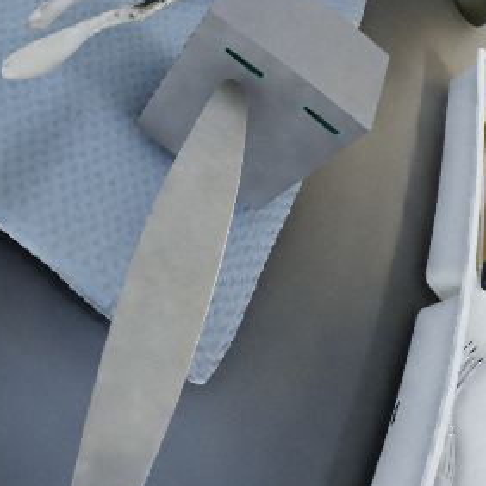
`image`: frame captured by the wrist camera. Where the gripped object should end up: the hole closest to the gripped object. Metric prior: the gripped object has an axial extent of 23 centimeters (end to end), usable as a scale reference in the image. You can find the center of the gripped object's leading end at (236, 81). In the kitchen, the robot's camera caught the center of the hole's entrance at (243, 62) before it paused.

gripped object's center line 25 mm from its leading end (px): (218, 139)
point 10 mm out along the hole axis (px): (230, 84)
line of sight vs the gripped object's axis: 36 deg
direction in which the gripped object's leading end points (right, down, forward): [0.26, -0.73, 0.63]
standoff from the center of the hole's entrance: 2.6 mm
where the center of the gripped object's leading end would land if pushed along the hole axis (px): (239, 76)
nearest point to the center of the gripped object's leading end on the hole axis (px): (240, 68)
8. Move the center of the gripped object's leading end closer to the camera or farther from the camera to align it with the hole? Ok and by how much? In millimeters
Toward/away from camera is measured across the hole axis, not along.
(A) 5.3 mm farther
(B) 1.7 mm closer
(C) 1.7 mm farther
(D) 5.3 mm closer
D
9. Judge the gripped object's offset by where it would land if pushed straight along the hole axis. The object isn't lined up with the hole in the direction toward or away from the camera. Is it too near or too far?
Too far
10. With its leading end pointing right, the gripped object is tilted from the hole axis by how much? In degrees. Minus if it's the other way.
-8
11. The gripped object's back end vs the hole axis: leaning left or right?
right
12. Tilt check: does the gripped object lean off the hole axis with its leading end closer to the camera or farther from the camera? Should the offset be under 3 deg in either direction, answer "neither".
farther
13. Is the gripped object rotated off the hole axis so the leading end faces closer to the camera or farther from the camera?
farther
